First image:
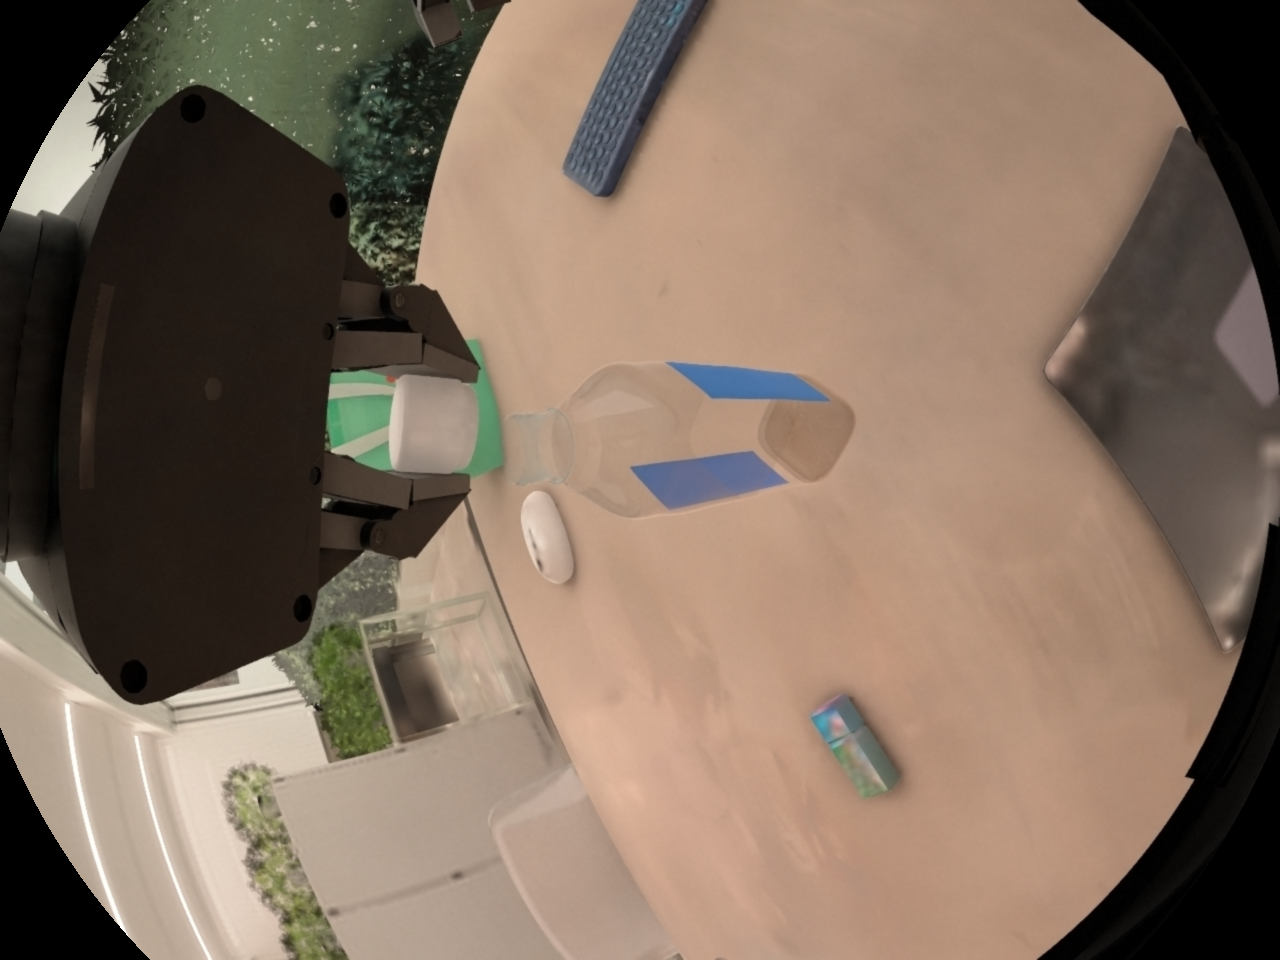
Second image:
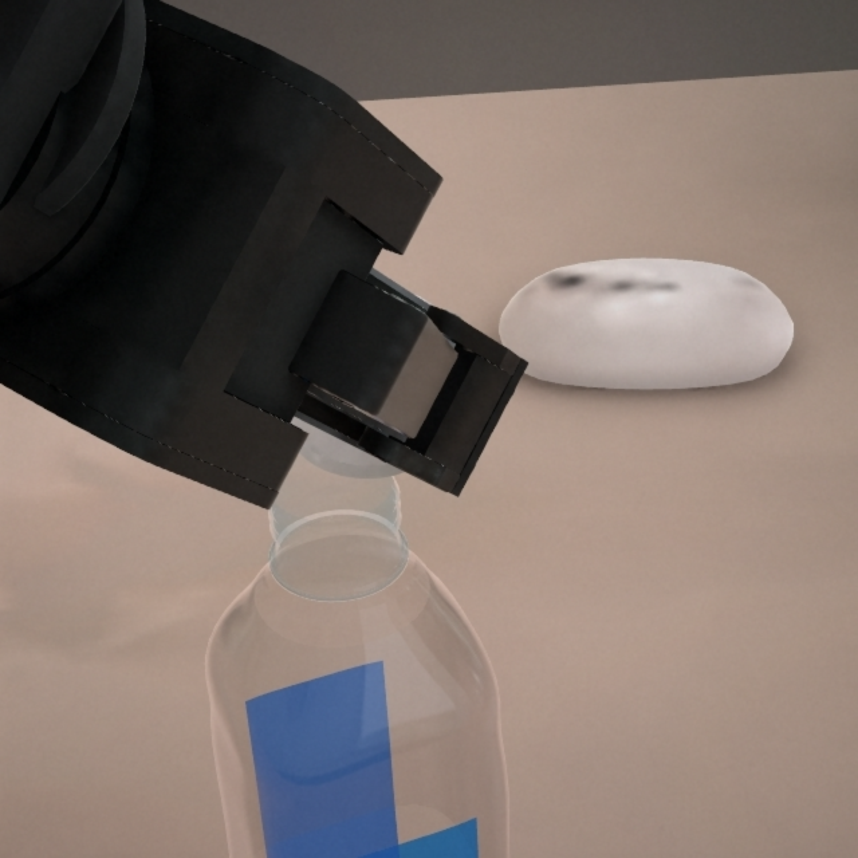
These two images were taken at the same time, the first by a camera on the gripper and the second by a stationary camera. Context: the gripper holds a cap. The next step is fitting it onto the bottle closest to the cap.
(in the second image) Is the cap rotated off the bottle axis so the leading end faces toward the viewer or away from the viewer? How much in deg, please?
5 deg away
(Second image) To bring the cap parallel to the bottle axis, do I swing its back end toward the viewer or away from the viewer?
Away
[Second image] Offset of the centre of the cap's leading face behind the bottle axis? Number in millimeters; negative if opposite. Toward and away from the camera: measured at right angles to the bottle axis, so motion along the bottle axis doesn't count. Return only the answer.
-6.3
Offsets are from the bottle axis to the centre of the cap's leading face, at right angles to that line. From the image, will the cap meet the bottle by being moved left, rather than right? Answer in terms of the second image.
Yes
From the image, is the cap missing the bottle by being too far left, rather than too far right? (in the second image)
No
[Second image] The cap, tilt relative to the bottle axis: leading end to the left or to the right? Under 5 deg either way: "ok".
Left
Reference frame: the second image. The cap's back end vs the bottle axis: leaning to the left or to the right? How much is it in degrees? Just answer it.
7 deg right
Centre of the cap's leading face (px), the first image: (465, 427)
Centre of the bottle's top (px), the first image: (514, 449)
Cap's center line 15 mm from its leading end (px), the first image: (423, 424)
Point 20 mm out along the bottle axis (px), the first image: (462, 454)
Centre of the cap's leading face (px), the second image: (362, 431)
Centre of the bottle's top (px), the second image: (332, 491)
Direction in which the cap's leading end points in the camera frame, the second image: [-0.08, 0.78, 0.63]
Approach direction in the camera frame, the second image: [0.04, 0.82, 0.57]
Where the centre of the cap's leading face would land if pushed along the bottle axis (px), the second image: (368, 507)
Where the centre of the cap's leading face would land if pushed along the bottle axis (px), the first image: (513, 423)
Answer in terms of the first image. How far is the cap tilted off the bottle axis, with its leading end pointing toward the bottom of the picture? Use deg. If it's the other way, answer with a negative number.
+8
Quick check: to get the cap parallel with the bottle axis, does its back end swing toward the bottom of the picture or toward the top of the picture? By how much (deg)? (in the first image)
8 deg down
